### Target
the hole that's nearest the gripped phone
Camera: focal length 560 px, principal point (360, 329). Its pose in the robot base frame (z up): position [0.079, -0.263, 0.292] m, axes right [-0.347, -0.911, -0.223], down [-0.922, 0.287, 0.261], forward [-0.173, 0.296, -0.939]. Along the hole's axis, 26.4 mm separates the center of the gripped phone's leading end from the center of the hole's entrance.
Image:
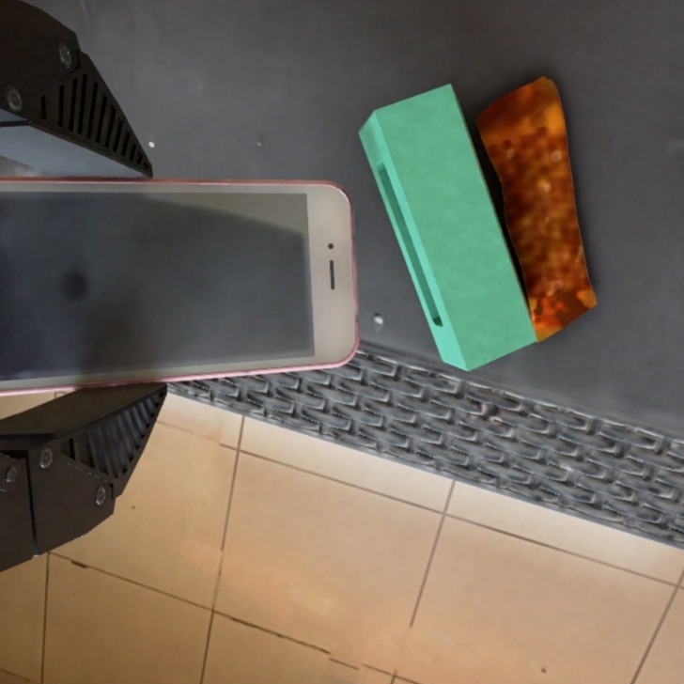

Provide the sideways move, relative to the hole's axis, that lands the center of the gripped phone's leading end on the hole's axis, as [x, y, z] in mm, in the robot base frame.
[1.9, 3.1, -6.2]
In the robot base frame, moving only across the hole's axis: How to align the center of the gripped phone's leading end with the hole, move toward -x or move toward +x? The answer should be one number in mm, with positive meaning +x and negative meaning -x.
1.9
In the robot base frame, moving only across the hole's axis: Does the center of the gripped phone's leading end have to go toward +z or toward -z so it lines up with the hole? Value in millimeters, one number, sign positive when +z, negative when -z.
-6.2
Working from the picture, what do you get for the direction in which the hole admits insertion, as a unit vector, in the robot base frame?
[0.01, -0.89, -0.45]
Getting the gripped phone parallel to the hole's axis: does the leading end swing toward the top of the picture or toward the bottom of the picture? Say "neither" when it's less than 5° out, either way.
Up
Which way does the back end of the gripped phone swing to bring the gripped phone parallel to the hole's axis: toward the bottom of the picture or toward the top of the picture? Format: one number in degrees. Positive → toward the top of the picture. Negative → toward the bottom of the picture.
-19
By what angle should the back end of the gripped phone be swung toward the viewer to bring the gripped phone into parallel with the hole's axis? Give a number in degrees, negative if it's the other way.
-7
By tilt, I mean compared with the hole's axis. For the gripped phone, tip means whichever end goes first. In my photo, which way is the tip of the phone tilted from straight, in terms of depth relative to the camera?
Away from the camera
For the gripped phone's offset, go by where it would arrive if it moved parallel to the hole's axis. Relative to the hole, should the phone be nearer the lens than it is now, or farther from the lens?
Farther
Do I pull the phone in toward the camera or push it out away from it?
Push it out away from the camera, 6.8 mm.
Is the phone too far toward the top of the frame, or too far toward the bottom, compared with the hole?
Too far toward the bottom
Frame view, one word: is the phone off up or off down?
down
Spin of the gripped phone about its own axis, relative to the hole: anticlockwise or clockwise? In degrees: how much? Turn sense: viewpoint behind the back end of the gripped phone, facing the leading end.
0°
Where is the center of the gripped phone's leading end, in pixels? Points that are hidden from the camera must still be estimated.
(354, 274)
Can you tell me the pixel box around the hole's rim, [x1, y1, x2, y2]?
[375, 158, 443, 327]
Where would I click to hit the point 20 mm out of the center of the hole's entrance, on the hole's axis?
(364, 263)
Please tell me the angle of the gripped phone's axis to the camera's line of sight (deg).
74°
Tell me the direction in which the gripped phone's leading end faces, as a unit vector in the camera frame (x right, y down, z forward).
[0.96, -0.06, 0.29]
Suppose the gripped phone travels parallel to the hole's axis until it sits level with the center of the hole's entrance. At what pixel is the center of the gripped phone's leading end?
(416, 249)
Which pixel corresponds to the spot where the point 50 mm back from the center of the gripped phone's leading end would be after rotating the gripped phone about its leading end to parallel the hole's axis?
(230, 324)
